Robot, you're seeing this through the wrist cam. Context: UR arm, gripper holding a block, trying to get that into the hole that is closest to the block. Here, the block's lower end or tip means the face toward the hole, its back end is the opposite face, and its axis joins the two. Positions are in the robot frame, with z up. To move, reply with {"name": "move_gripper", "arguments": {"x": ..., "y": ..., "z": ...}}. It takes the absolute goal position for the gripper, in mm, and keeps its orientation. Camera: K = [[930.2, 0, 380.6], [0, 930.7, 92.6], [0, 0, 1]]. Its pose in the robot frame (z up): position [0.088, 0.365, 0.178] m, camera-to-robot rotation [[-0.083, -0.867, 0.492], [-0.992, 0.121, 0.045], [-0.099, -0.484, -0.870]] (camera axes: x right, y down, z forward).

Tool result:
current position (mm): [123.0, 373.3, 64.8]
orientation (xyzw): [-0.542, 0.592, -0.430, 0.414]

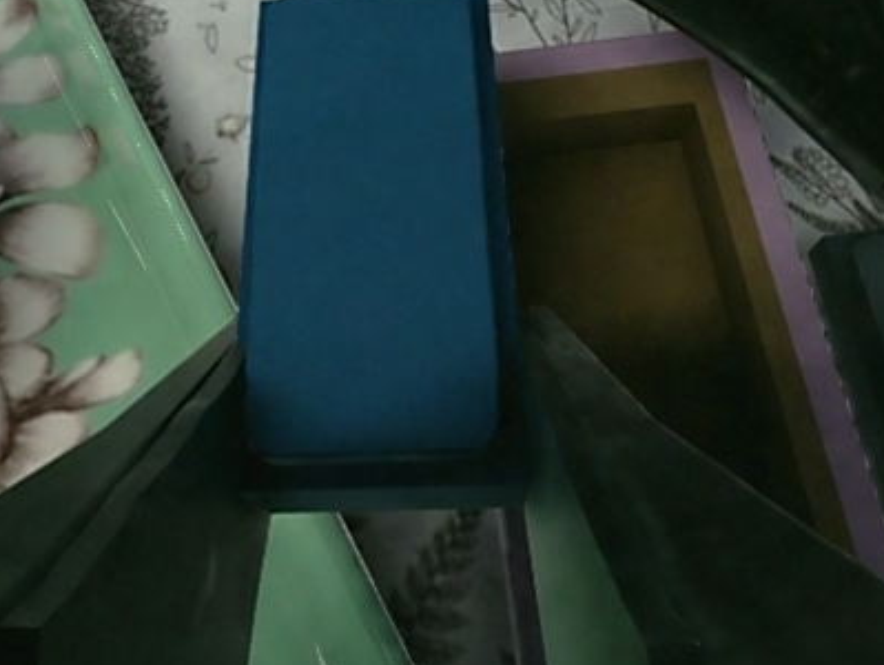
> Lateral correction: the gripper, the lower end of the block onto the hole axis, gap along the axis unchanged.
{"name": "move_gripper", "arguments": {"x": 117.3, "y": 338.2, "z": 64.8}}
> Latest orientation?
[-0.542, 0.592, -0.430, 0.414]
